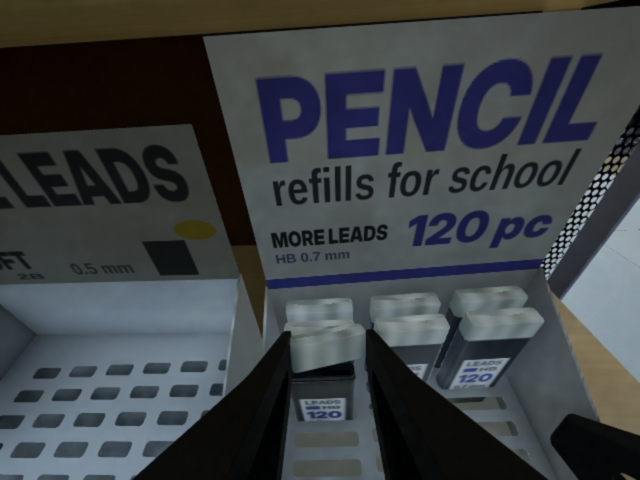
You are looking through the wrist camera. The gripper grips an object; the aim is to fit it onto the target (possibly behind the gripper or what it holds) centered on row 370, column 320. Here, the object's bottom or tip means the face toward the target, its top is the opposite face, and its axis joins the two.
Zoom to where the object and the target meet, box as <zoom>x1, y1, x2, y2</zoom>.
<zoom>240, 250, 420, 430</zoom>
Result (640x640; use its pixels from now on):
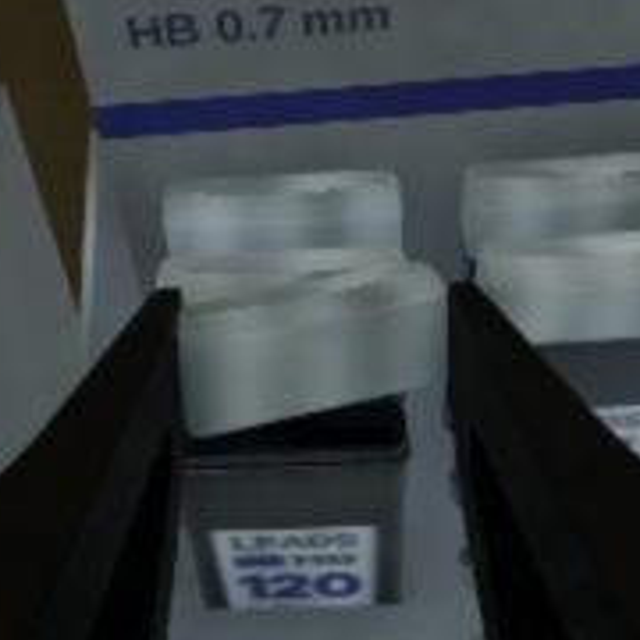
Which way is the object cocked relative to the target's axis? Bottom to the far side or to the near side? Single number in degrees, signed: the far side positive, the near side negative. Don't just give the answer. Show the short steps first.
If it were straight, the object would be seen about 28° from end-on
It's seen about 52° from end-on
Its top leans 52 - 28 = 24° to the far side, so its bottom points to the near side
Answer: -24
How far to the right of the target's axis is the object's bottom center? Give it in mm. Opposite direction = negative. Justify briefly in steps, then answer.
Bottom at (316, 388), target at (285, 427)
Gap along the axis ≈ 12.2 mm
Pushed straight on, it lands at (319, 438)
Its miss has a component of 33.4 px right
Scale that way ≈ 7.82 px/mm
Offset = 33.4 / 7.82 = 4.3 mm
Answer: +4.3
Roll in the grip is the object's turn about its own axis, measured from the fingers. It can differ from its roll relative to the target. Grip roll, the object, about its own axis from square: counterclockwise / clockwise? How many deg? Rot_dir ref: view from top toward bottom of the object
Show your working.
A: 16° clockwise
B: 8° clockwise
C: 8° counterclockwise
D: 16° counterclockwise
Across its bottom, its midline runs from (183, 417) to (440, 360)
Square in the fingers, that would run from (182, 391) to (451, 384)
So it's rolled about 16° counterclockwise
Answer: D
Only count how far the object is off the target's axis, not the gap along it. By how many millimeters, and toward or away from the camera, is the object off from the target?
1.8 mm toward the camera.
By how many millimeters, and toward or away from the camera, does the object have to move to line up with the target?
1.8 mm away from the camera.
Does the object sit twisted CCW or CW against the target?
It sits twisted 16° CCW.
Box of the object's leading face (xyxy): [178, 340, 455, 443]
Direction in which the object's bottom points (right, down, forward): [0.04, 0.97, 0.22]
